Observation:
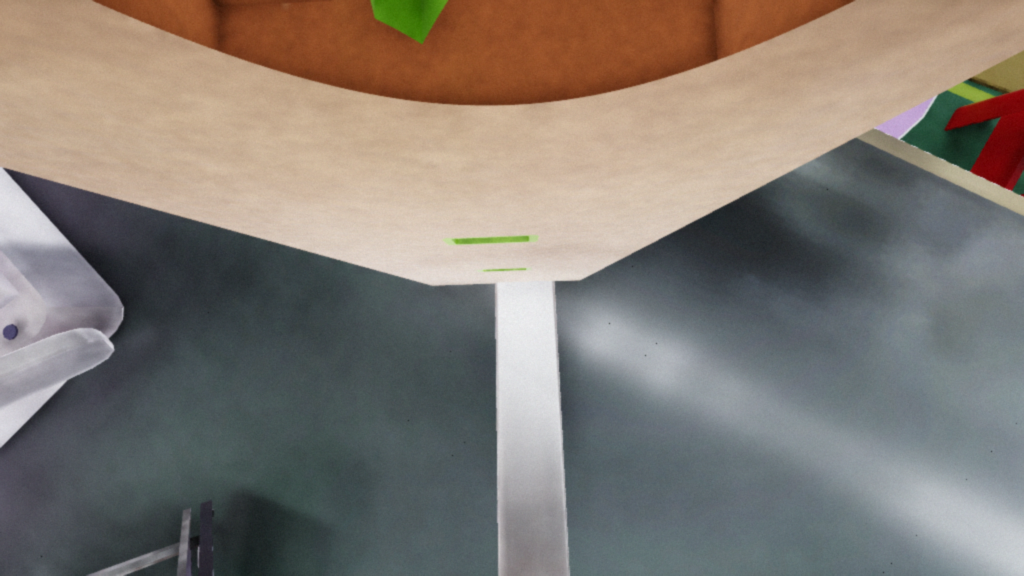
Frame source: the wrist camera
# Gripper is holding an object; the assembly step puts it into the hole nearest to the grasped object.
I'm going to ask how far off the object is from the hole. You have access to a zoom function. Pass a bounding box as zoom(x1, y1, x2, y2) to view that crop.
zoom(350, 140, 750, 540)
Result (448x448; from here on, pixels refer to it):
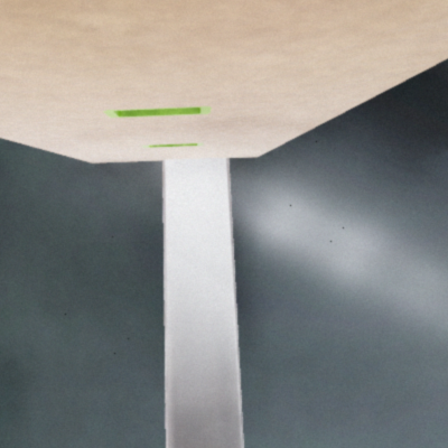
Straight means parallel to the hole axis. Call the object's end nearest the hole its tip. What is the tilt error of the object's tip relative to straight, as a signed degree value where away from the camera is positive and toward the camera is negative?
+3°
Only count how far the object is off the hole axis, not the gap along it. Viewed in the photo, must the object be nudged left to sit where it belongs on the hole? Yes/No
Yes
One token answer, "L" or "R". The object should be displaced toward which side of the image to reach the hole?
L
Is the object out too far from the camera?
Yes
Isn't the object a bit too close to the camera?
No
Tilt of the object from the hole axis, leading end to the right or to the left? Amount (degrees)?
Right, 1 deg
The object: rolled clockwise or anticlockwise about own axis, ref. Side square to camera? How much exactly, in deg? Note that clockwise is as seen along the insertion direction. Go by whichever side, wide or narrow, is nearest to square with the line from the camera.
Anticlockwise, 2 deg
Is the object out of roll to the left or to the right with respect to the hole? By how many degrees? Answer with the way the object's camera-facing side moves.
Left, 2 deg
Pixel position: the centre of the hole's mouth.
[158, 112]
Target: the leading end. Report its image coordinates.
[195, 159]
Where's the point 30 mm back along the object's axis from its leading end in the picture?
[201, 409]
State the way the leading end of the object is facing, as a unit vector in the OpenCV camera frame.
[-0.02, -0.99, 0.12]
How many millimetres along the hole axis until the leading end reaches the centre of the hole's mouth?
5.5 mm
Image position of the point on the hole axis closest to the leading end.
[159, 158]
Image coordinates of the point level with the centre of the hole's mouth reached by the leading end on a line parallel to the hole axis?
[194, 117]
